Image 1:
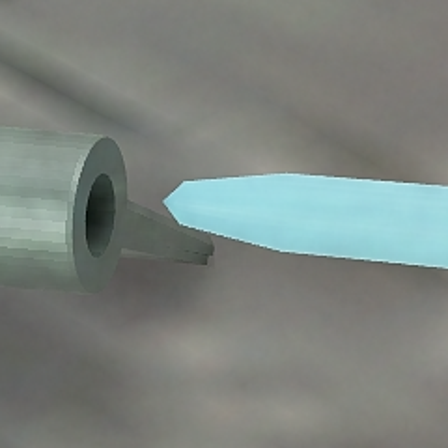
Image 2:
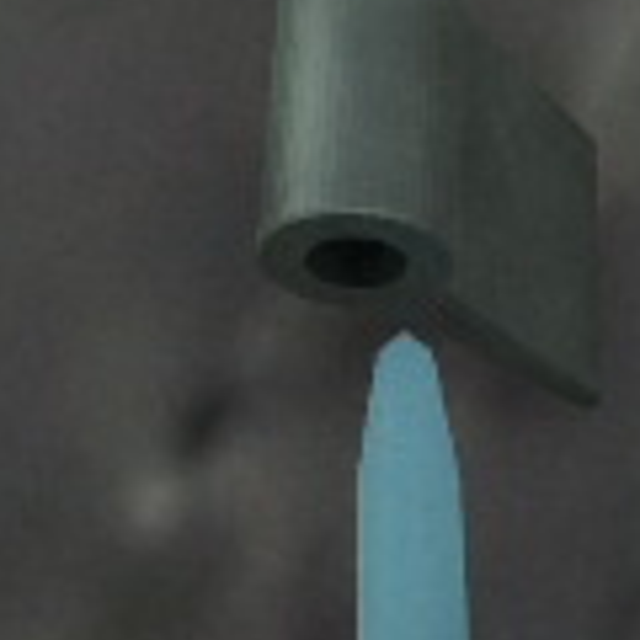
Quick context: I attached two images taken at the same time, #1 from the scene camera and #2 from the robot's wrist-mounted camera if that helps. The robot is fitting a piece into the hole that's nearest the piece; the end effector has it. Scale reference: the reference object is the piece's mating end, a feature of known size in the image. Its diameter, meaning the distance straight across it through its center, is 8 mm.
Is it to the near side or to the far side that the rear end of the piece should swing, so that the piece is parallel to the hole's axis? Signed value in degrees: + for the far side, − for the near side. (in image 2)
-3.7
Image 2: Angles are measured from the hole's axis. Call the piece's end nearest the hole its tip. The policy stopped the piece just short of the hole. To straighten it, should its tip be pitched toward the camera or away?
Its tip should be pitched away from the camera.
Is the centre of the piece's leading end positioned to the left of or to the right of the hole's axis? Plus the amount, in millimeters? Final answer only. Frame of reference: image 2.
Right, 4.2 mm
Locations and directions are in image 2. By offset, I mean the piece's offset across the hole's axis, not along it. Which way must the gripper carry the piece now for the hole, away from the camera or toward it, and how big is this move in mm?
Toward the camera, 1.3 mm.
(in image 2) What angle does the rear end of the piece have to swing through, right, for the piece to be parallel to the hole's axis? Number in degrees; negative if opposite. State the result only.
-3.5
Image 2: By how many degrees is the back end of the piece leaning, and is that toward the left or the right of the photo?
3.5°, toward the right.
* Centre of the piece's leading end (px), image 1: (162,201)
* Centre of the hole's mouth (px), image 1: (100,215)
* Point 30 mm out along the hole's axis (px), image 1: (377,240)
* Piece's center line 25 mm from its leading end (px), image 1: (398,222)
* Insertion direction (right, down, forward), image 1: [-0.96, -0.08, 0.26]
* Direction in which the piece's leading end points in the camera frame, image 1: [-0.98, -0.09, 0.17]
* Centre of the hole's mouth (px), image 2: (356,263)
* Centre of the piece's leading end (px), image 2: (403,330)
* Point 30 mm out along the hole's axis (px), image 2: (336,621)
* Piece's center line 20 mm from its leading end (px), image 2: (410,570)
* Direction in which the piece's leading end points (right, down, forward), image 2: [-0.04, -0.93, 0.37]
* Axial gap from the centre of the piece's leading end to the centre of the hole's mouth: 5.3 mm
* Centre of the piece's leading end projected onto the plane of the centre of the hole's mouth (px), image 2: (406,273)
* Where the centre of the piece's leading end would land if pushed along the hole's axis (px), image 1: (114,197)
